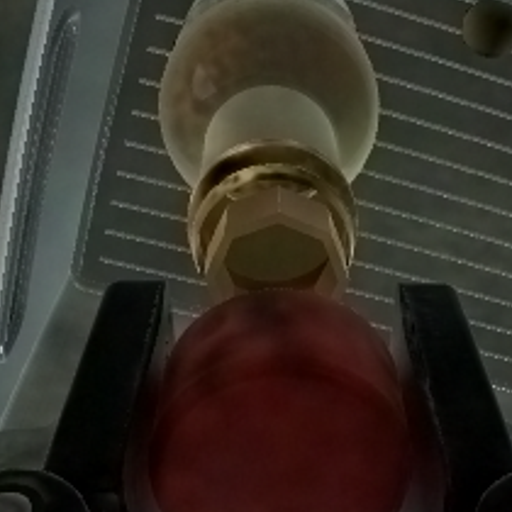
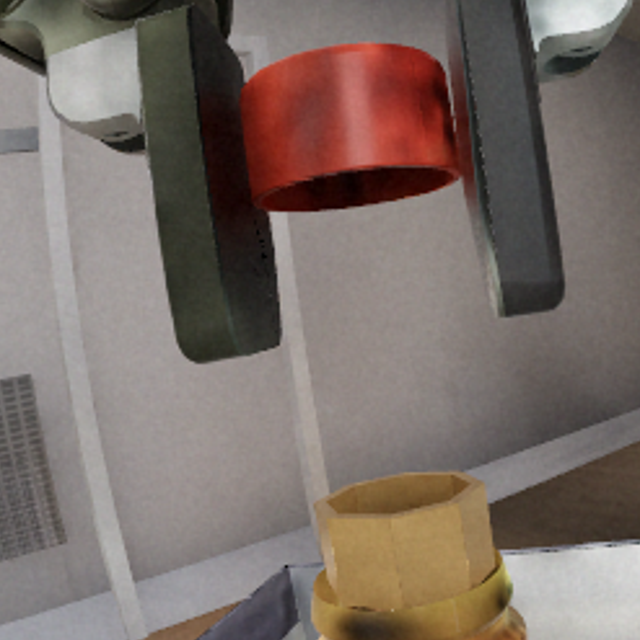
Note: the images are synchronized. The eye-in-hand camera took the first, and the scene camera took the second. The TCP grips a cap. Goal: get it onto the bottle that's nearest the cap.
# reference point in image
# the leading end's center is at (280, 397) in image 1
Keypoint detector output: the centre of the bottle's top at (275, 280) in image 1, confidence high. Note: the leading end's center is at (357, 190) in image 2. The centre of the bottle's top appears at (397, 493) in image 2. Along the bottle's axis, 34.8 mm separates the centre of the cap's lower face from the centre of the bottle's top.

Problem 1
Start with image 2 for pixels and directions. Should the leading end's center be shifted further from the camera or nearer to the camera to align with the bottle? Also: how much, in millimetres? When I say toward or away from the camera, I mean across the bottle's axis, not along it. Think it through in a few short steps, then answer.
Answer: Image 2: leading end at (357, 190), bottle at (397, 493)
Image 1: leading end at (280, 397), bottle at (275, 280)
Let g be the gap along the axis, d the offset away from image 2's camera, and s the offset to the right in image 2
s ≈ 0.5 mm
In image 2 it looks 34.6 mm out along the axis: 0.97 g + 0.25 d = 34.6
In image 1 it looks 11.9 mm out along the axis: 0.44 g - 0.9 d - 0.07 s = 11.9
Solving: g = 34.7 mm, d = 3.7 mm
Final answer: Nearer, 3.7 mm
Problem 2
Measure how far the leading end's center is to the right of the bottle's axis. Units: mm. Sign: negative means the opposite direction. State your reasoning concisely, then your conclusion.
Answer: Leading end at (357, 190), bottle at (397, 493)
Gap along the axis ≈ 34.8 mm
Pushed straight on, it lands at (399, 485)
Its miss has a component of 4.0 px to the right
Scale that way ≈ 8.65 px/mm
Offset = 4.0 / 8.65 = 0.5 mm
Final answer: 0.5
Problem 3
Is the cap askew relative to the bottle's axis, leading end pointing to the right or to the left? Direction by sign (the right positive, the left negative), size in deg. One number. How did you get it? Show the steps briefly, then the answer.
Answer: Leading end at (357, 190)
10 mm back along its center line: (346, 109)
If it were straight, that would be at (346, 109)
The difference has a component of 0.2 px to the right
At about 8.62 px/mm, that's 0.2 / 8.62 = 0.0 mm
Its back end leans asin(0.0 / 10) = 0° that way
Final answer: 0
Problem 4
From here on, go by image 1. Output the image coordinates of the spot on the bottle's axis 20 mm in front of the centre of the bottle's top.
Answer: (277, 354)
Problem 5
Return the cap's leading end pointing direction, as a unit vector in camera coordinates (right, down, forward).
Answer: [-0.06, -0.54, 0.84]
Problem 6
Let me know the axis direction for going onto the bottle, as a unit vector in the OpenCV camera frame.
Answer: [-0.06, -0.54, 0.84]
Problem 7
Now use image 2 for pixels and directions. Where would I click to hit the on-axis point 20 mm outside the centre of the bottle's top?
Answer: (370, 317)
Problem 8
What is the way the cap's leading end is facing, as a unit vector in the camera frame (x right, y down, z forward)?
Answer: [0.13, 0.98, 0.15]
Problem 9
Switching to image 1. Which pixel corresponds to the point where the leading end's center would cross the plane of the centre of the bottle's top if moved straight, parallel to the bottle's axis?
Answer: (276, 255)
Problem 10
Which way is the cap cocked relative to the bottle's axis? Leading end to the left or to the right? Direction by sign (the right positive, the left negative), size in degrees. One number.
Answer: 0
